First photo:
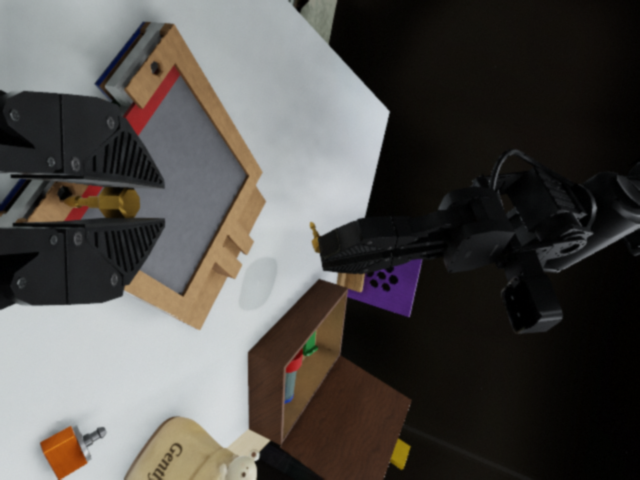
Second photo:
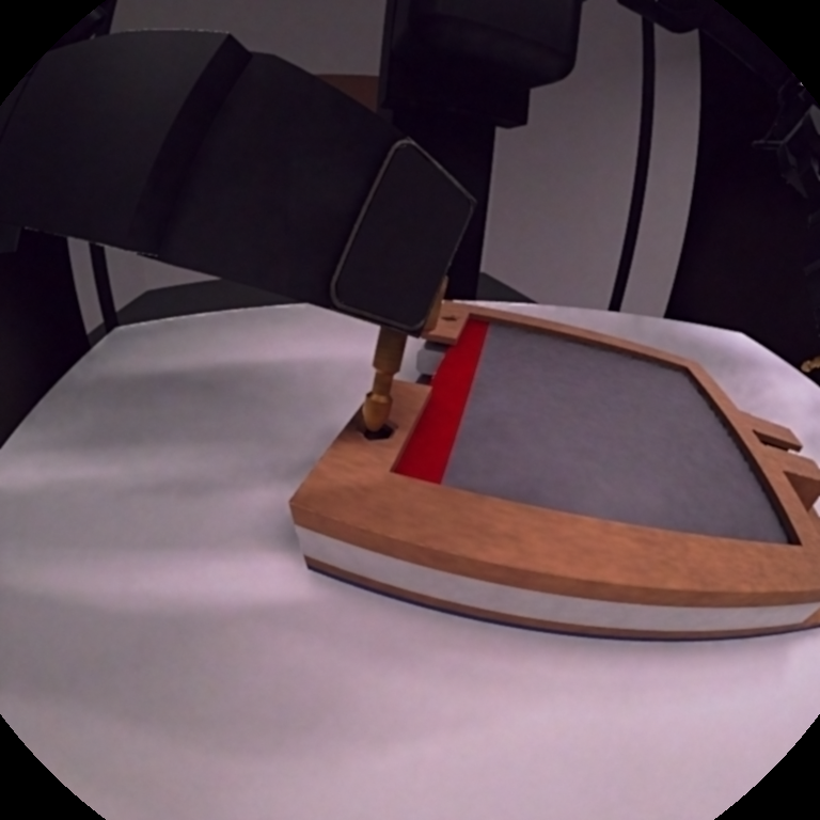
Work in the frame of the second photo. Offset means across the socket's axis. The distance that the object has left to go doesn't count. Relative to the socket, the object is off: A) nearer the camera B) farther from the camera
A

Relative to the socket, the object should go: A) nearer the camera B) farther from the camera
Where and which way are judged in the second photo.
B

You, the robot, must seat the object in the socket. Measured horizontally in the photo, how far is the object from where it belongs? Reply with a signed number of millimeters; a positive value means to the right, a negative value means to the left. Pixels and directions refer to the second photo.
-1.1 mm

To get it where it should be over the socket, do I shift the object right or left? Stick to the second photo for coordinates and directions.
right

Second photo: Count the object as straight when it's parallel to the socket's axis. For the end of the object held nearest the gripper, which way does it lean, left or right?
right

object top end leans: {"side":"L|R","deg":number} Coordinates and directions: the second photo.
{"side":"R","deg":11}

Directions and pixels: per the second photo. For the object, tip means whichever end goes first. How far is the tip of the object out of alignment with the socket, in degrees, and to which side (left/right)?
11 degrees, left

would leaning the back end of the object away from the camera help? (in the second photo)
no
